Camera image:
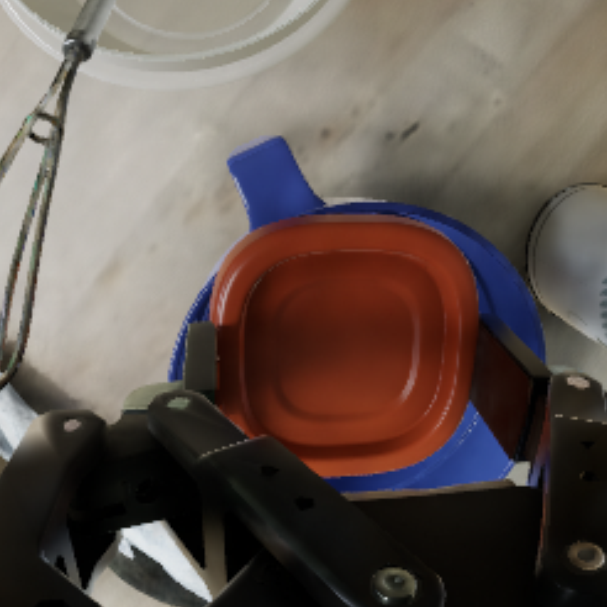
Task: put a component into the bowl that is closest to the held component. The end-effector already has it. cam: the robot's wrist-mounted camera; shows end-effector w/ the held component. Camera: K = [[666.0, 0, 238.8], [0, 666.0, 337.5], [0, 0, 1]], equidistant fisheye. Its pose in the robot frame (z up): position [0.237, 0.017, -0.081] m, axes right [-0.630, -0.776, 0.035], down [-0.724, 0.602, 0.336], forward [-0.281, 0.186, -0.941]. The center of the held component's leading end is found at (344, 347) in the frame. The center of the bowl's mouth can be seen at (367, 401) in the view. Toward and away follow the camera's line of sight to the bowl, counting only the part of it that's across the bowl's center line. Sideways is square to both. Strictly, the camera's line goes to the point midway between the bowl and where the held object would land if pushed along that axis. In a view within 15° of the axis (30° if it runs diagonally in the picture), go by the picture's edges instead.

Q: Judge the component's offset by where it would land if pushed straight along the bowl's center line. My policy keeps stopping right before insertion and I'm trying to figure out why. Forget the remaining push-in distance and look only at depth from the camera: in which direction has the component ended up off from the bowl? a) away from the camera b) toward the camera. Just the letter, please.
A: b

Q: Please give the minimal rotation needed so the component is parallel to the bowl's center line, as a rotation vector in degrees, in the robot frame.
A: [-1, 0, 0]

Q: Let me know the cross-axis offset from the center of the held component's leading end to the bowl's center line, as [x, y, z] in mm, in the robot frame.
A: [-17.4, 4.3, 0.0]

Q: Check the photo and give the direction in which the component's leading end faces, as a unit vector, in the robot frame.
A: [0.00, 0.01, -1.00]

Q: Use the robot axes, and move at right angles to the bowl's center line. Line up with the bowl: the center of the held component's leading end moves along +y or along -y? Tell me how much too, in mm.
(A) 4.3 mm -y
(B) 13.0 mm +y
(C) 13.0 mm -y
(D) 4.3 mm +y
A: D
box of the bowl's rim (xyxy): [174, 212, 540, 552]
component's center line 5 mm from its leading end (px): (347, 354)
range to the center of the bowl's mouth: 17.7 cm
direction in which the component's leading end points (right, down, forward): [-0.04, -0.33, 0.94]
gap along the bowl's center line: 2.0 mm
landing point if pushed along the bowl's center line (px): (342, 344)
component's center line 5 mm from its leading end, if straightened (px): (347, 354)
